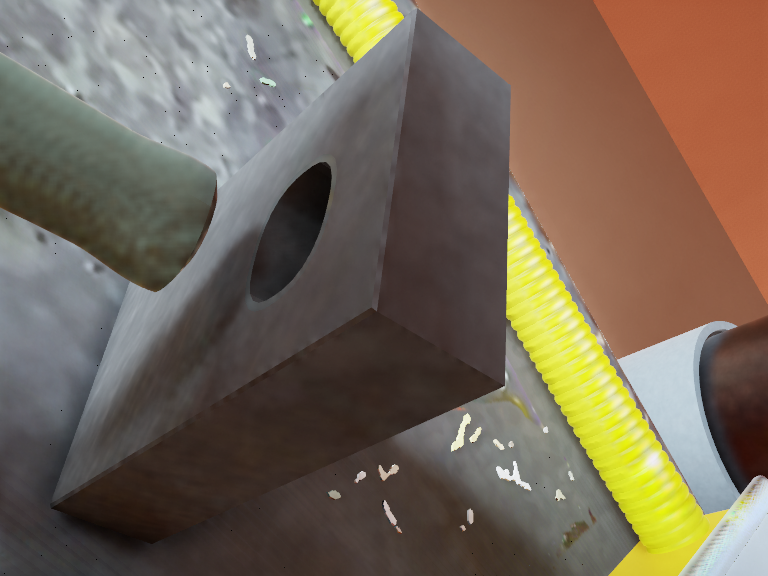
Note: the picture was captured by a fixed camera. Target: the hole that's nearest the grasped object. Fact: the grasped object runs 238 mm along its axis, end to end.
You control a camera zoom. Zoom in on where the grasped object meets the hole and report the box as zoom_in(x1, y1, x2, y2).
zoom_in(30, 0, 470, 440)
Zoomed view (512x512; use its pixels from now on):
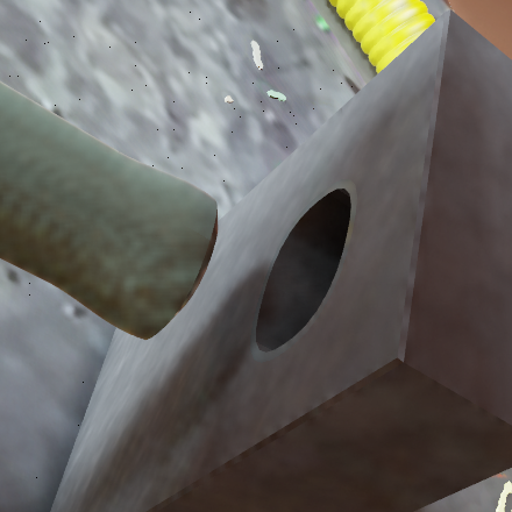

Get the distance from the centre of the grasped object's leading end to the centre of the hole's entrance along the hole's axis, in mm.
11.7

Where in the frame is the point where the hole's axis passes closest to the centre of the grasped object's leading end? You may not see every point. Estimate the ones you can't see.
(238, 229)

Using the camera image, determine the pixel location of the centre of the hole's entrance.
(302, 268)

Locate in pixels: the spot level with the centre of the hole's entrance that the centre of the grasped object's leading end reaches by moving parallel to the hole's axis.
(248, 308)

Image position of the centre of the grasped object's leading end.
(187, 273)

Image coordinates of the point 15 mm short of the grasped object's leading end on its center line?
(101, 226)

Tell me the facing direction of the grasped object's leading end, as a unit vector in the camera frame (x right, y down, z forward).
[0.76, 0.45, 0.47]

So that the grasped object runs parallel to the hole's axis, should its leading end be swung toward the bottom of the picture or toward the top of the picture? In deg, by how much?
0 degrees

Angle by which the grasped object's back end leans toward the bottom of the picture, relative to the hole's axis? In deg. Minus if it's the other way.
0

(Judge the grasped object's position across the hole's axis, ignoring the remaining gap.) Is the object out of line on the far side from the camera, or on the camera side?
On the far side from the camera, 12.0 mm.

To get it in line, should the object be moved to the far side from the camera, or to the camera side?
To the camera side, 12.0 mm.
